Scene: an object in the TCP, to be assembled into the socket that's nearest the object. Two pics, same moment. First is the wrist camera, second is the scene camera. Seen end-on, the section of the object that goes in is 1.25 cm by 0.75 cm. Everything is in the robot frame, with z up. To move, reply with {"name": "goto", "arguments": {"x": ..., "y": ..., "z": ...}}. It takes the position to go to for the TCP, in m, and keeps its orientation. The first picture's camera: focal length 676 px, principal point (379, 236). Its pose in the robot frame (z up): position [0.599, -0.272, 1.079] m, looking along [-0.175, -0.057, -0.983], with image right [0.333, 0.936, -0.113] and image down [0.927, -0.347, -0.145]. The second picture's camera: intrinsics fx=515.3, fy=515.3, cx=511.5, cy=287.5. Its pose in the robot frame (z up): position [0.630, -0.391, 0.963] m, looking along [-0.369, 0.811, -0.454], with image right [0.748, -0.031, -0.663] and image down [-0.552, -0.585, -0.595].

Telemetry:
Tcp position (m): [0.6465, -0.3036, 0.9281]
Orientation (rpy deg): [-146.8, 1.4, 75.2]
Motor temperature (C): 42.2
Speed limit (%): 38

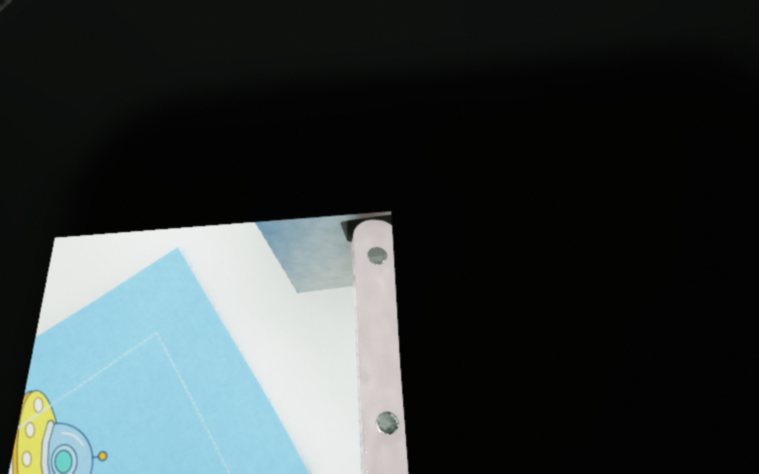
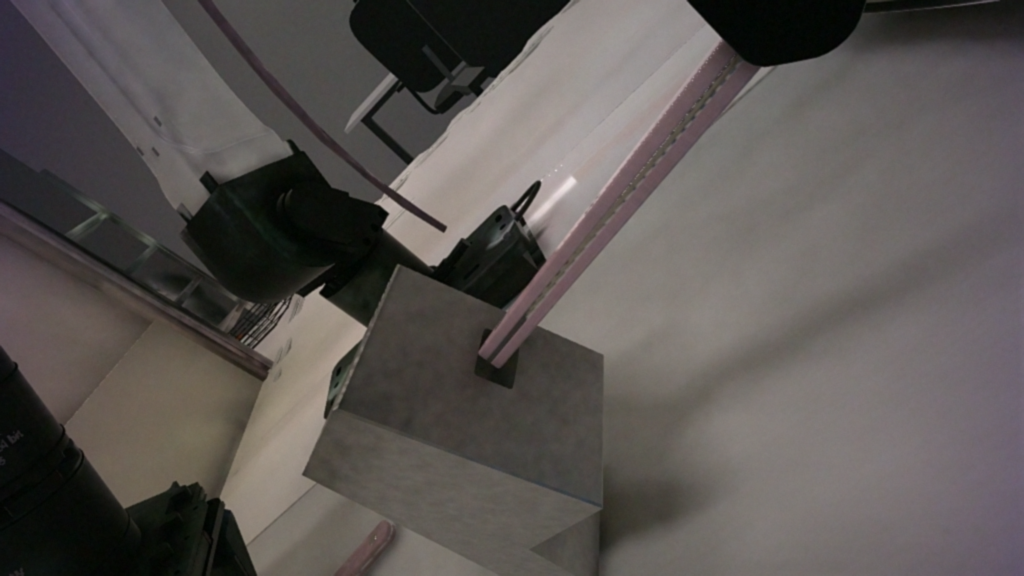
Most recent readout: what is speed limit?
38%

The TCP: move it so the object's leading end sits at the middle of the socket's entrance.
{"name": "goto", "arguments": {"x": 0.6468, "y": -0.3041, "z": 0.9262}}
